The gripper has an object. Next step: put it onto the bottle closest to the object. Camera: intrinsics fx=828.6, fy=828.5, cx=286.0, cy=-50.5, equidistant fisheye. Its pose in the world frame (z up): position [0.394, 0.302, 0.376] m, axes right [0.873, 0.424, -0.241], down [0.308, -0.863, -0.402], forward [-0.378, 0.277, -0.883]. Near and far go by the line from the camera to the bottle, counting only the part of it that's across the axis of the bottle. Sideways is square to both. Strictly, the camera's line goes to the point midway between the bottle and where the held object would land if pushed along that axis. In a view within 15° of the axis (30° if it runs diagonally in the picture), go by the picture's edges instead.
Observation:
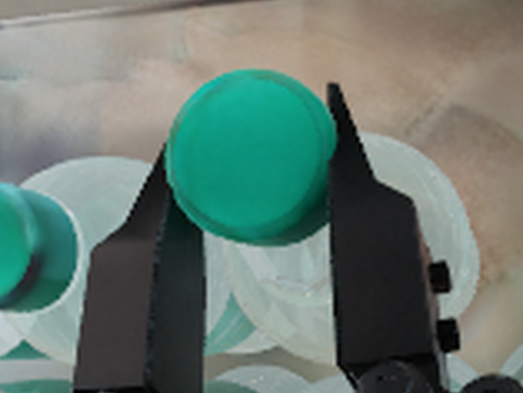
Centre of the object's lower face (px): (272, 166)
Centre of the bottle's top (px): (293, 229)
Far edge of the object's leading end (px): (203, 133)
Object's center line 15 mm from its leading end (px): (249, 154)
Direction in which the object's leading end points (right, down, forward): [0.24, 0.39, 0.89]
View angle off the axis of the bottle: 14.4°
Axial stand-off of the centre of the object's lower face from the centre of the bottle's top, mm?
Unclear from nearly end-on: probably 12 to 30 mm. A look from the side would help.
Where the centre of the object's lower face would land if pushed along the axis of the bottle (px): (291, 178)
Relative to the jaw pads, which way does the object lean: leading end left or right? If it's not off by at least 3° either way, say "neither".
neither
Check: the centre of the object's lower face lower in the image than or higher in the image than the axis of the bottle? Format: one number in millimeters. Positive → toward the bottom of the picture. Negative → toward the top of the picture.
-9.3
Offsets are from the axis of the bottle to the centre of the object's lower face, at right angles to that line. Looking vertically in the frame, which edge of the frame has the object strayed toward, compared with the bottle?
The top edge
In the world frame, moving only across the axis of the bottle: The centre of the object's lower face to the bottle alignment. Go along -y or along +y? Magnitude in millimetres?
-y, 9.4 mm
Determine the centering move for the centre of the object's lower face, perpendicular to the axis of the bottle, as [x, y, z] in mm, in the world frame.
[5.0, -9.4, 0.0]
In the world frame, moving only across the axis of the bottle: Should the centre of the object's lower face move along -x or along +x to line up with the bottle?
+x
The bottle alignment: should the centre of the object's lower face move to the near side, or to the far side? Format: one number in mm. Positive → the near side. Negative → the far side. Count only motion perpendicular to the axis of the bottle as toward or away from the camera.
5.2
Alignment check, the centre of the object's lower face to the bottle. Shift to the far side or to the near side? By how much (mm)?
Near side, 5.2 mm
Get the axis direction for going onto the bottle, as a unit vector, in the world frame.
[0.00, 0.00, -1.00]
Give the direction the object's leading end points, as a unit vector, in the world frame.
[-0.01, 0.01, -1.00]
